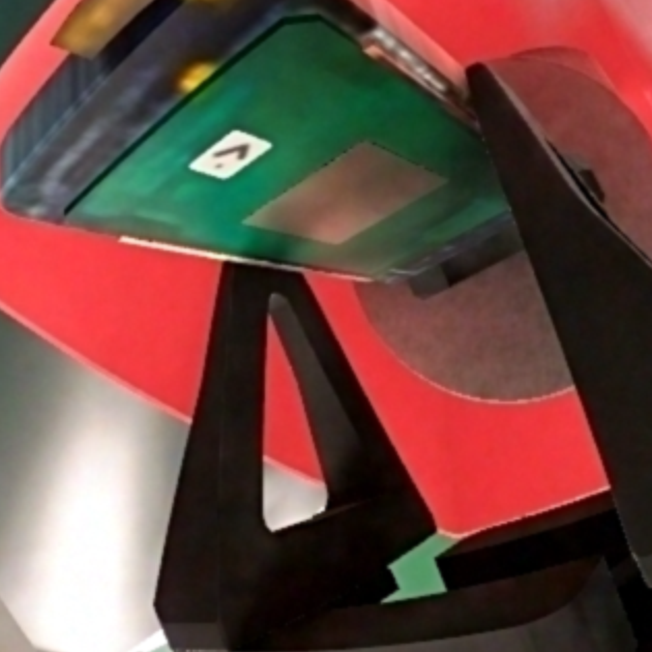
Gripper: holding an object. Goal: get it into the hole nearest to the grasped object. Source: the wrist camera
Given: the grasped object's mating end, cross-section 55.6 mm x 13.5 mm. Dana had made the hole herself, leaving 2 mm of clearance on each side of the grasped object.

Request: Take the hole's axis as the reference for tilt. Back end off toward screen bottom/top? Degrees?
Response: Toward screen top, 4°
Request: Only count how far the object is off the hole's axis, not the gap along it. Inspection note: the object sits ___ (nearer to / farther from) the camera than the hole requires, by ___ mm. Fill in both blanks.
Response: Farther from, 3.4 mm
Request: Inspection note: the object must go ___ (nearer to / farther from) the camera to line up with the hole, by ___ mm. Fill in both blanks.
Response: Nearer to, 3.4 mm
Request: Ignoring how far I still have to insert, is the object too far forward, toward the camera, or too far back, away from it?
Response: It's too far back.
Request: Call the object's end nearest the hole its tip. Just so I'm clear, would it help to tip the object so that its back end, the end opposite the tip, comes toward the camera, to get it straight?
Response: Yes
